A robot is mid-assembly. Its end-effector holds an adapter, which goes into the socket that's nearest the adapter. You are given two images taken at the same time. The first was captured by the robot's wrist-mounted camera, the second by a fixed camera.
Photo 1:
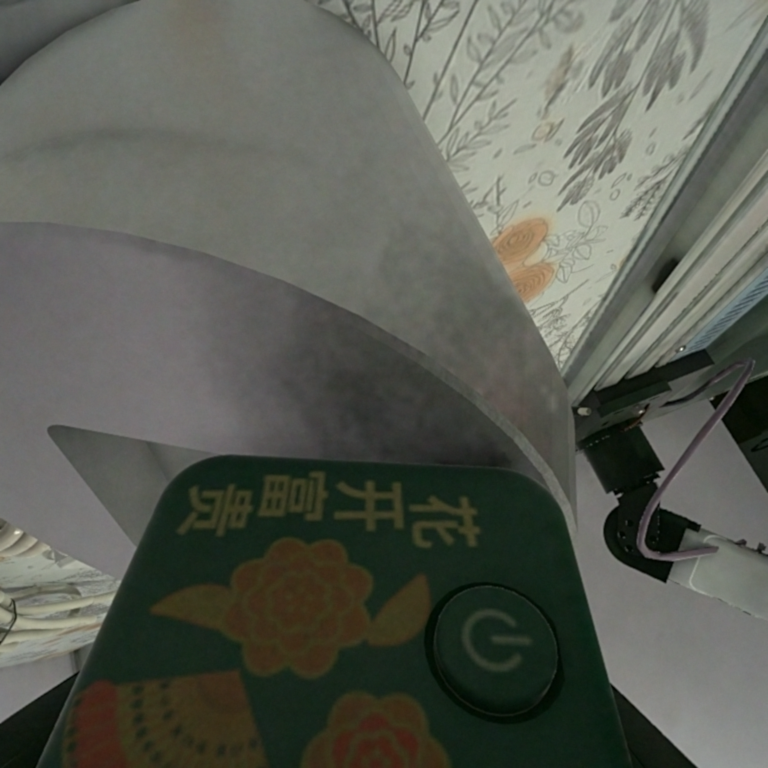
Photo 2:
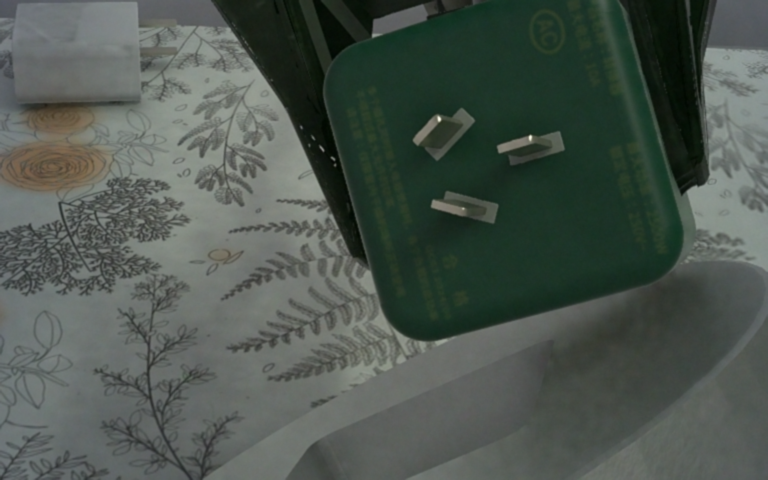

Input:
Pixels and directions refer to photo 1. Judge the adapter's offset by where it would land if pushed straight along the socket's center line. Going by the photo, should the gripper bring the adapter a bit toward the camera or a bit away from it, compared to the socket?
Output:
A bit away from the camera, 25.4 mm.
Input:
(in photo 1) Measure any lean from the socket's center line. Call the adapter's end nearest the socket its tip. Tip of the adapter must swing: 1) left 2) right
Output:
2
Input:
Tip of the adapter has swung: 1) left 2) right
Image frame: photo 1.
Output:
1
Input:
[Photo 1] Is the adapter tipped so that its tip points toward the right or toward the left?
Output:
Its tip points toward the left.
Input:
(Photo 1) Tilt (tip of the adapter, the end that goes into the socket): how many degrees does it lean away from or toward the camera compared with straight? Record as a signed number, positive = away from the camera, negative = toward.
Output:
12°
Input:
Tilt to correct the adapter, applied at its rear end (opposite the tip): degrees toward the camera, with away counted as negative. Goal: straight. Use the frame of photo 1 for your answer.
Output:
-12°
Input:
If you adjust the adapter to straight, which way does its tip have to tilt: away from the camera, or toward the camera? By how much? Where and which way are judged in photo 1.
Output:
Toward the camera, 12 degrees
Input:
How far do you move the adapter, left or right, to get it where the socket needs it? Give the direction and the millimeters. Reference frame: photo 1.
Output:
29.6 mm left
